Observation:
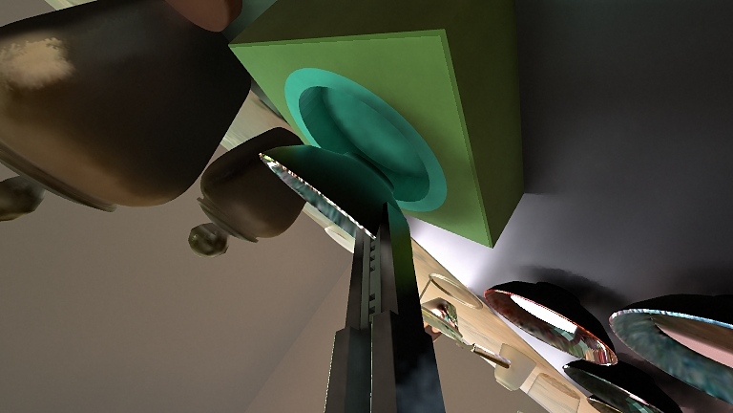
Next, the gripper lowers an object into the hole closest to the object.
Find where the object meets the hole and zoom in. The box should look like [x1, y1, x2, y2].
[240, 0, 530, 290]
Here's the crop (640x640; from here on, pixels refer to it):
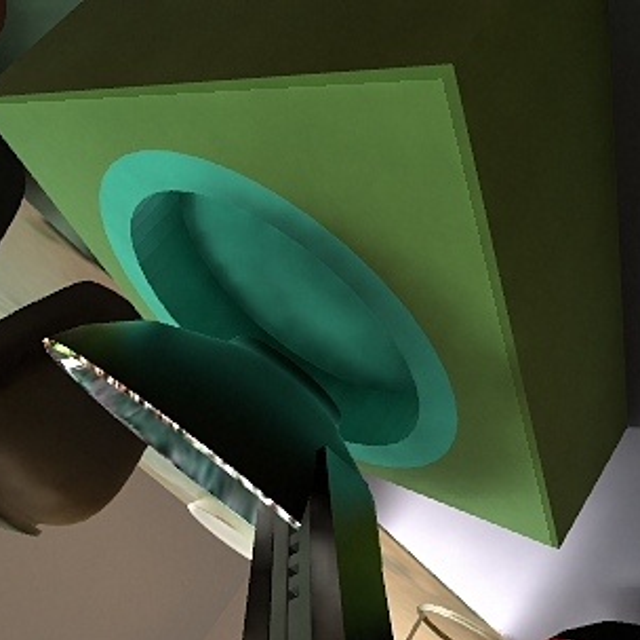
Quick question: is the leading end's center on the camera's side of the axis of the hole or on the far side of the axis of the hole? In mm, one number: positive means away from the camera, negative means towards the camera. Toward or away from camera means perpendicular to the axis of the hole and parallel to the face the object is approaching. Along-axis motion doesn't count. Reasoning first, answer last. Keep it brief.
Leading end at (287, 381), hole at (268, 335)
Gap along the axis ≈ 3.9 mm
Pushed straight in, it lands at (297, 367)
Its miss has a component of 6.3 px away from the camera
Scale that way ≈ 1.86 px/mm
Offset = 6.3 / 1.86 = 3.4 mm
Answer: 3.4
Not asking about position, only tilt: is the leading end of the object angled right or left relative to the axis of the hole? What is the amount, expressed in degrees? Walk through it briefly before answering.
Leading end at (287, 381)
20 mm back along its center line: (230, 453)
If it were straight, that would be at (232, 452)
The difference has a component of 1.5 px left
At about 4.79 px/mm, that's 1.5 / 4.79 = 0.3 mm
Its tail end leans asin(0.3 / 20) = 1° that way, so its leading end points right
Answer: 1° right
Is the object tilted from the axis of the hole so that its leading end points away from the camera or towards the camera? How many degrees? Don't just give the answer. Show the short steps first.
If it were straight, the object would be seen about 68° from end-on
It's seen about 76° from end-on
Its tail end leans 76 - 68 = 8° away from the camera, so its leading end points towards the camera
Answer: 8° towards
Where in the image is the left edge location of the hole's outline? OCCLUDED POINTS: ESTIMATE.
(130, 225)
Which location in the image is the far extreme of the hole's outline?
(237, 382)
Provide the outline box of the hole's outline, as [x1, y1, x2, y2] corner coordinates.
[130, 191, 419, 445]
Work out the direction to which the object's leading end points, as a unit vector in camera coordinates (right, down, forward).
[0.61, -0.78, 0.16]
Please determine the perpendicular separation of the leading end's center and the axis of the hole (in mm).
9.7
